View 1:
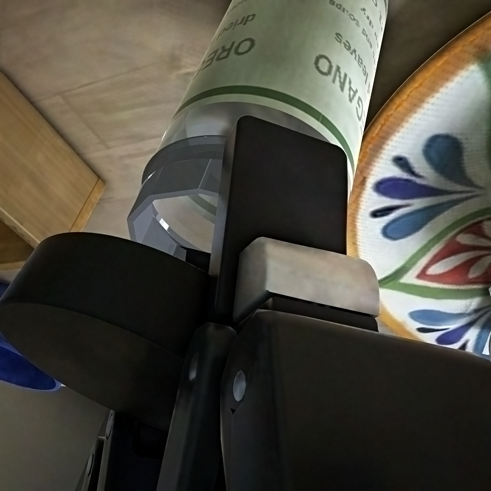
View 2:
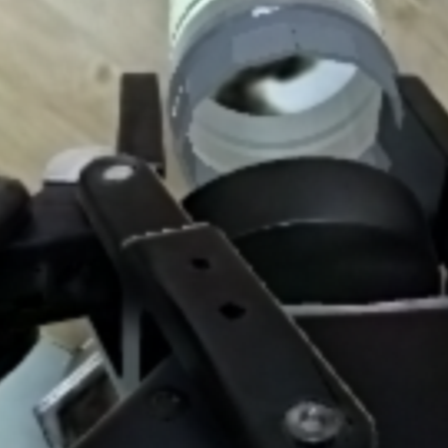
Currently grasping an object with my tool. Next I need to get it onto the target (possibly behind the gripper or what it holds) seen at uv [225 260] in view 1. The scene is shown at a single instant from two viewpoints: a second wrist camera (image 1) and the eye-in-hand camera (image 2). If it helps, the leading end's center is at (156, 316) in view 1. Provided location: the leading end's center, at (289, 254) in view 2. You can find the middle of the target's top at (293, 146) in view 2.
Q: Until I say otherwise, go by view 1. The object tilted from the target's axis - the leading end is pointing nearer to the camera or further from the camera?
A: nearer
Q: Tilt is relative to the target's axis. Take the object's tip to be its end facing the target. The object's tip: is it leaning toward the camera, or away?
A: toward
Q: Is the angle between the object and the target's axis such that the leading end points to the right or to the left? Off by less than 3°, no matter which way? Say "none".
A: right
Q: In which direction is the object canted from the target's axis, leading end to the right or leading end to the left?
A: right
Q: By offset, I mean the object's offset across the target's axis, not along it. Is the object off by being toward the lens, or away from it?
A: Toward the lens, 3.0 mm.
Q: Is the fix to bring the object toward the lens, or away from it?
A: Away from the lens, 3.0 mm.
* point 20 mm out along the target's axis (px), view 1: (196, 342)
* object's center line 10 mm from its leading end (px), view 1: (133, 363)
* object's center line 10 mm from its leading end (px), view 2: (297, 299)
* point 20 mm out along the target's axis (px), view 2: (306, 221)
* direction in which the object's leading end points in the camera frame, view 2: [-0.02, -0.62, 0.78]
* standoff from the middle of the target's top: 18.9 mm
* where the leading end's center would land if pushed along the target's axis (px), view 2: (279, 183)
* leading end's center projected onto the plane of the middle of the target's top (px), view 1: (187, 238)
